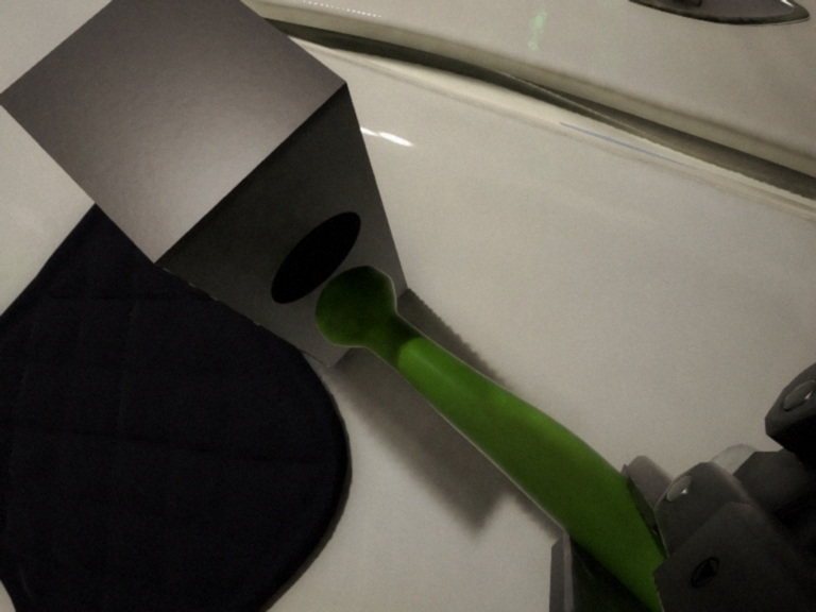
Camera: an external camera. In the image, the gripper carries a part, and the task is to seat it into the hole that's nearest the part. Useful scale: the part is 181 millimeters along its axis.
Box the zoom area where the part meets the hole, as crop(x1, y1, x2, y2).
crop(180, 130, 650, 600)
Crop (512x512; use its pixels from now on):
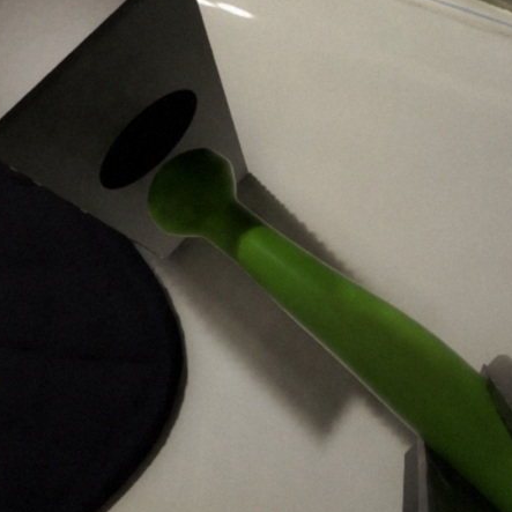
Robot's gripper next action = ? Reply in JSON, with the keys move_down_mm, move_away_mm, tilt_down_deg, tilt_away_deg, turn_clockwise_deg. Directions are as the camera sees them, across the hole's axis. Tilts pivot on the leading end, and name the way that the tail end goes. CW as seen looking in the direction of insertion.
{"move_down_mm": -2.3, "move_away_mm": -9.4, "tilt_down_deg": 0, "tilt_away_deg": -3, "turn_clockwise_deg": 0}
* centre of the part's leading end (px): x=163, y=166
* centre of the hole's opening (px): x=150, y=140
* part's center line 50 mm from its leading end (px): x=338, y=327
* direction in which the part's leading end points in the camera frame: [-0.73, -0.65, 0.19]
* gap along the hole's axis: 2.0 mm
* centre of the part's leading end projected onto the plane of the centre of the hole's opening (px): x=157, y=161
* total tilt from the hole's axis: 3.3 deg
